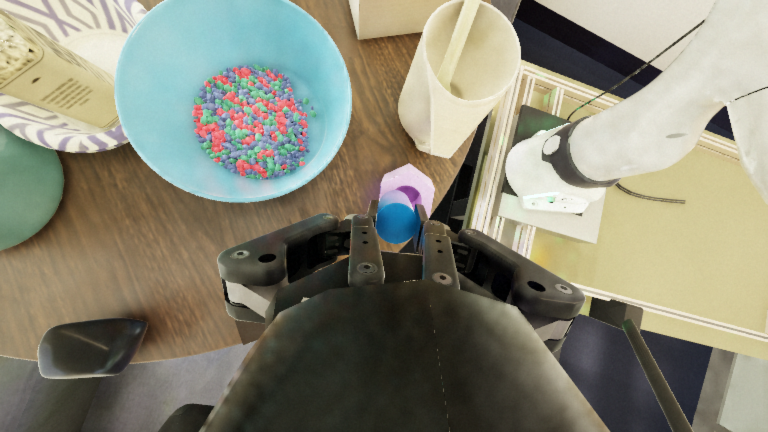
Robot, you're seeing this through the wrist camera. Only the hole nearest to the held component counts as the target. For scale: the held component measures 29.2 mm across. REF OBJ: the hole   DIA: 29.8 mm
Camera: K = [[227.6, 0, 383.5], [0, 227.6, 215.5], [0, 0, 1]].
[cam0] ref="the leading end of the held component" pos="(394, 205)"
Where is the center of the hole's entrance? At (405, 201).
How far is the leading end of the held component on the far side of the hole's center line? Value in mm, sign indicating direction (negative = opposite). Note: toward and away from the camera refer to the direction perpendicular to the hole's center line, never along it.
4.3

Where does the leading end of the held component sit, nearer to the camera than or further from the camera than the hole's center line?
Further

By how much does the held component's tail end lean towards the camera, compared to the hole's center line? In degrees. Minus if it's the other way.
8

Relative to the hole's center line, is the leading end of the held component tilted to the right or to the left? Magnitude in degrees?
Left, 4 degrees

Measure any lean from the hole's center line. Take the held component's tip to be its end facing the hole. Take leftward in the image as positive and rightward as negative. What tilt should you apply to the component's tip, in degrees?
-4°
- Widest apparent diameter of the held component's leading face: 31 px
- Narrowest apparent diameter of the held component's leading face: 30 px
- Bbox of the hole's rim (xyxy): [389, 185, 421, 215]
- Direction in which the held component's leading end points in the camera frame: [0.03, -0.26, 0.97]
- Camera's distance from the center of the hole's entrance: 21.4 cm

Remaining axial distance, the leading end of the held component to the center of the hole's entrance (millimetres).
Hard to tell at this size: probably 0 to 20 mm. A closer look would settle it.
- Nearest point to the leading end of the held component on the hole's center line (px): (405, 202)
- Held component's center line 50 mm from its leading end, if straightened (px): (390, 228)
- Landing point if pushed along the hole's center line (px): (394, 204)
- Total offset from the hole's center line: 10.9 mm
